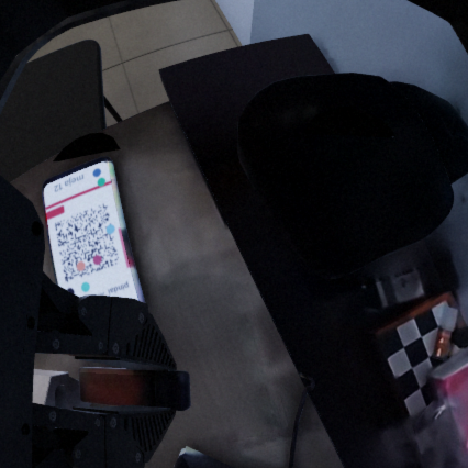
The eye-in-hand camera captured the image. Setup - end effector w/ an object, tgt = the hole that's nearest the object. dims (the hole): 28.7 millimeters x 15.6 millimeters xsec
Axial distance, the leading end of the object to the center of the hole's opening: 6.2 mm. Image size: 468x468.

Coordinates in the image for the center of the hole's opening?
(61, 408)
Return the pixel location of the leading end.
(82, 384)
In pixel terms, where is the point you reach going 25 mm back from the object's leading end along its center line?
(109, 386)
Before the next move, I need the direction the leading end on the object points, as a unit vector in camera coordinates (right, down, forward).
[-0.97, 0.05, 0.23]
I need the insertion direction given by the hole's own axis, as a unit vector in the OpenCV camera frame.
[-0.99, -0.04, -0.12]
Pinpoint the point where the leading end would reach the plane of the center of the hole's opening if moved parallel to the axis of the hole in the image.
(74, 383)
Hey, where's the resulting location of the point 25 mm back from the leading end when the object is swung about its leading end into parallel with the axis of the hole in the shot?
(116, 387)
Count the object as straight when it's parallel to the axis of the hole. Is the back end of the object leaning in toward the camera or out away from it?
toward
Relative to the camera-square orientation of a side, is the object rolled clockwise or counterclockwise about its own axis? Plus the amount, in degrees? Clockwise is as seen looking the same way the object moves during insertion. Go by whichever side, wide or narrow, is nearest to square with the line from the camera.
9° counterclockwise
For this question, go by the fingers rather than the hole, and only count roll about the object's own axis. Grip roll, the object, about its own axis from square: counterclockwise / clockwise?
counterclockwise
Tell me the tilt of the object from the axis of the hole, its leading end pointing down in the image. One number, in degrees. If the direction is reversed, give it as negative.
0
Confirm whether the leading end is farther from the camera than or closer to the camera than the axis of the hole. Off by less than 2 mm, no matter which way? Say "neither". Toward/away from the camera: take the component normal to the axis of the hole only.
farther
